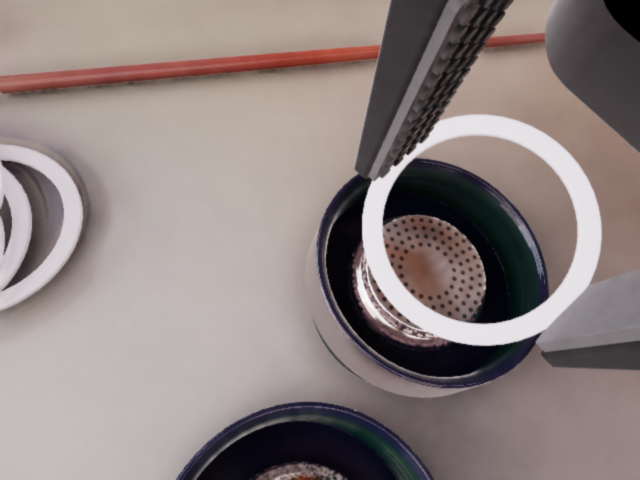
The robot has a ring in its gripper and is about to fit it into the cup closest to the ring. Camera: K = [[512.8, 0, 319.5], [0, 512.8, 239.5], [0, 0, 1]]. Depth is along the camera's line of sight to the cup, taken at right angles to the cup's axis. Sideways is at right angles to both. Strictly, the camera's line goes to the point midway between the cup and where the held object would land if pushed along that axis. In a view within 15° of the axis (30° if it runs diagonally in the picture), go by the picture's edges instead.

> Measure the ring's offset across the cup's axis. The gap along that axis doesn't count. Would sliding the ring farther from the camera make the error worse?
Yes
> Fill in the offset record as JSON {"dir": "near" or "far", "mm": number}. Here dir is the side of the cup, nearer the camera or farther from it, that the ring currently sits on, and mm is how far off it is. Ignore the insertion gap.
{"dir": "far", "mm": 6}
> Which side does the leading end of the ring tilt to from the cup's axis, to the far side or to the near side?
far side
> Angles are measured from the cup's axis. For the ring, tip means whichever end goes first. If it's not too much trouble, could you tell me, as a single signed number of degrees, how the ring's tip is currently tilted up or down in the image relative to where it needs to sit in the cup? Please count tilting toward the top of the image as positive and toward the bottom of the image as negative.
+2°
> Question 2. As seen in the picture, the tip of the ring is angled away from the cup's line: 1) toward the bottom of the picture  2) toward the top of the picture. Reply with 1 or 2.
2
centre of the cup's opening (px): [436, 262]
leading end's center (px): [477, 227]
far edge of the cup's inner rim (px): [504, 200]
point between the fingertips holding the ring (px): [472, 239]
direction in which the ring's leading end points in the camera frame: [0.09, 0.13, 0.99]
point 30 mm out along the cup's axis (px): [489, 214]
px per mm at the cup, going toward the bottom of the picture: 3.7
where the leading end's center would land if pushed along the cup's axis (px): [451, 251]
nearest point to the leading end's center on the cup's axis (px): [462, 239]
